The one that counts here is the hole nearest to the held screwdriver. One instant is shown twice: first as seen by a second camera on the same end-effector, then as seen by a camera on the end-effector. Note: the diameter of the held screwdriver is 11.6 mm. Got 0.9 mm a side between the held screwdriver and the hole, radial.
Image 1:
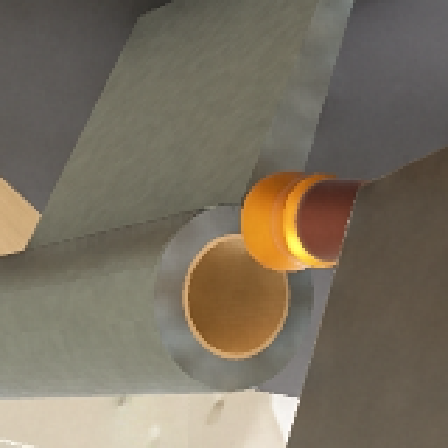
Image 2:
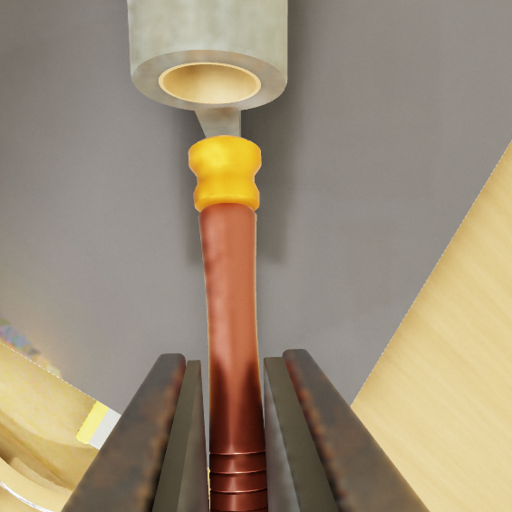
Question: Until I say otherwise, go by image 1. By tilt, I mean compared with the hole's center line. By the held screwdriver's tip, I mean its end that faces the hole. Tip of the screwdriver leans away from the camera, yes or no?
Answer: Yes

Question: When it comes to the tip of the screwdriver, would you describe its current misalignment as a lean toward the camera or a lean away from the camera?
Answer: Away

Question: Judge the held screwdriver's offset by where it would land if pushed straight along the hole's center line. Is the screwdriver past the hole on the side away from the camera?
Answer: Yes

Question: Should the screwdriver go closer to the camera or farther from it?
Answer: Closer

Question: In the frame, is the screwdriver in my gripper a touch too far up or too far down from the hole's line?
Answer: up

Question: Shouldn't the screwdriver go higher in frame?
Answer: No

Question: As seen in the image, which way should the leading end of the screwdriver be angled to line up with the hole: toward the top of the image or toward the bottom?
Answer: bottom

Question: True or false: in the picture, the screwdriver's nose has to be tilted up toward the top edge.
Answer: False
